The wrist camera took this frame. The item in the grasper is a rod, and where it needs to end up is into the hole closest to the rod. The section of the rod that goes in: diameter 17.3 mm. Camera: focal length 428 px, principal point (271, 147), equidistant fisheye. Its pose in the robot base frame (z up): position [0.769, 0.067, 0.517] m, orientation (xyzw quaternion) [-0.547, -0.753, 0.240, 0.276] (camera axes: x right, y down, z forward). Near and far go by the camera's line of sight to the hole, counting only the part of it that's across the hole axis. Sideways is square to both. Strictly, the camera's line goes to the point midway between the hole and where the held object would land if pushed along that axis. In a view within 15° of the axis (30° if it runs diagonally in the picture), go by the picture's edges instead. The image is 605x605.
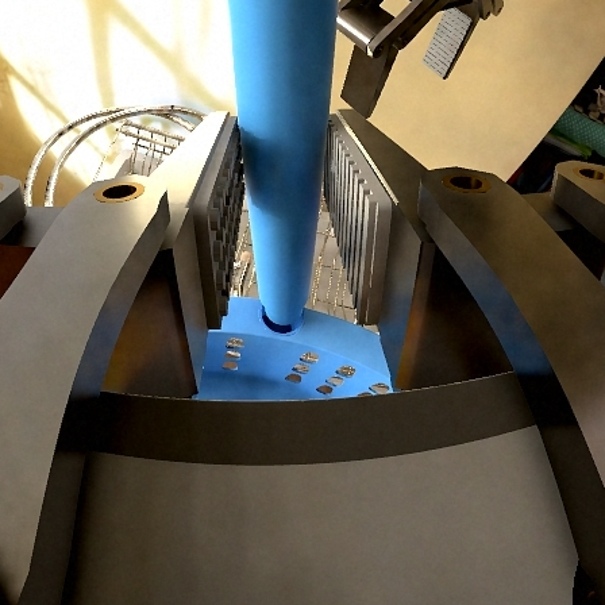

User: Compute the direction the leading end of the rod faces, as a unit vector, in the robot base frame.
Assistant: [-0.02, 0.18, -0.98]
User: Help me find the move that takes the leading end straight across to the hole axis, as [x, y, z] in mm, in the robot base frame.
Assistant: [1.8, 0.1, 0.0]
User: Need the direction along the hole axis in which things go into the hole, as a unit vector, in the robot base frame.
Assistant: [0.00, 0.00, -1.00]
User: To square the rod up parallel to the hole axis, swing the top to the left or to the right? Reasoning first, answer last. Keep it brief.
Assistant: Leading end at (284, 308)
50 mm back along its center line: (284, 256)
If it were straight, that would be at (308, 260)
The difference has a component of 23.6 px to the left
At about 2.77 px/mm, that's 23.6 / 2.77 = 8.5 mm
Its top leans asin(8.5 / 50) = 10° that way, so its leading end points to the right
=> right
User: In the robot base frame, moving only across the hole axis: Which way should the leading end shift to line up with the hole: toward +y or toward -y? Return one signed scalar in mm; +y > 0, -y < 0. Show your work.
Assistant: Move to the right ≈ 0.5 mm, along [0.20, 0.98, 0.00]
Move further from the camera ≈ -1.8 mm, along [-0.98, 0.20, 0.00]
y: 0.5 × 0.98 + -1.8 × 0.2 = 0.1 mm
=> 0.1
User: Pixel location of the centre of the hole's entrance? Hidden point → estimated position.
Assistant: (282, 313)
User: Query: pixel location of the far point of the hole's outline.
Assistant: (291, 296)
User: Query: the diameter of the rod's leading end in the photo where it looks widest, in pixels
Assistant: 38
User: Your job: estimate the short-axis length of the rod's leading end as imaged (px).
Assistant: 34
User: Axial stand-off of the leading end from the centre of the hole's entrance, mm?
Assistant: 2.0 mm
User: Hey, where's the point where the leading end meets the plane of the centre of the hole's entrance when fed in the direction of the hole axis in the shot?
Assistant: (283, 309)
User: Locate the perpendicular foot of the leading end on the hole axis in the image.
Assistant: (283, 312)
